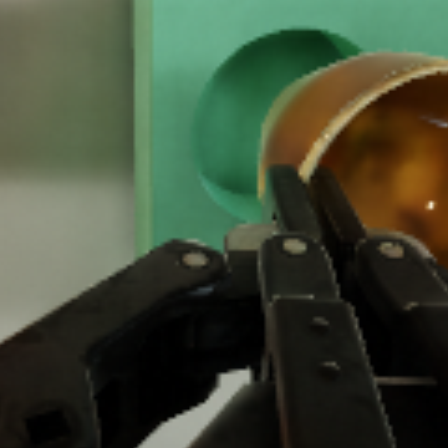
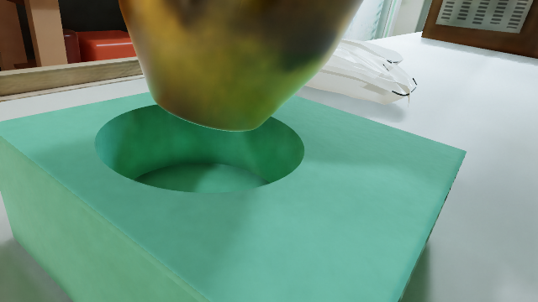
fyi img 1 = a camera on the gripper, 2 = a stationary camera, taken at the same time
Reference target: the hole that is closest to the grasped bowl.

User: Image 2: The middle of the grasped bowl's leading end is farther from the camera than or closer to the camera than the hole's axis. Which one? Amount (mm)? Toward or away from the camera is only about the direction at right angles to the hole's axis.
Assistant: 5 mm farther
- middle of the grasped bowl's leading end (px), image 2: (207, 110)
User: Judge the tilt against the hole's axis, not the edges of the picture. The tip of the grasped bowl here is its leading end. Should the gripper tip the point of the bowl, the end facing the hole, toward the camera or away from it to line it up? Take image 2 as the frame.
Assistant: Away from it
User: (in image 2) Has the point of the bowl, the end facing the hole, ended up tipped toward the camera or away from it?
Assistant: Toward the camera
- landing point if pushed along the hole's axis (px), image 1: (304, 121)
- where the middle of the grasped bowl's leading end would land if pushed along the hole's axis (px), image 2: (206, 129)
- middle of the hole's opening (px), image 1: (292, 132)
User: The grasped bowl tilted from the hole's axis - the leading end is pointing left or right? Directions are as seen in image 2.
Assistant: left
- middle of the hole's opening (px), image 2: (205, 135)
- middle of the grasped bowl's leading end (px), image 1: (312, 127)
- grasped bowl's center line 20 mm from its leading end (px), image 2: (222, 52)
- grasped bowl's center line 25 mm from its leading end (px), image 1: (359, 159)
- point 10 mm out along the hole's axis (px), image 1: (303, 141)
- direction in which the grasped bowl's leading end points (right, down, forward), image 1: [-0.32, -0.39, 0.86]
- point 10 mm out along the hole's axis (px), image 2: (207, 107)
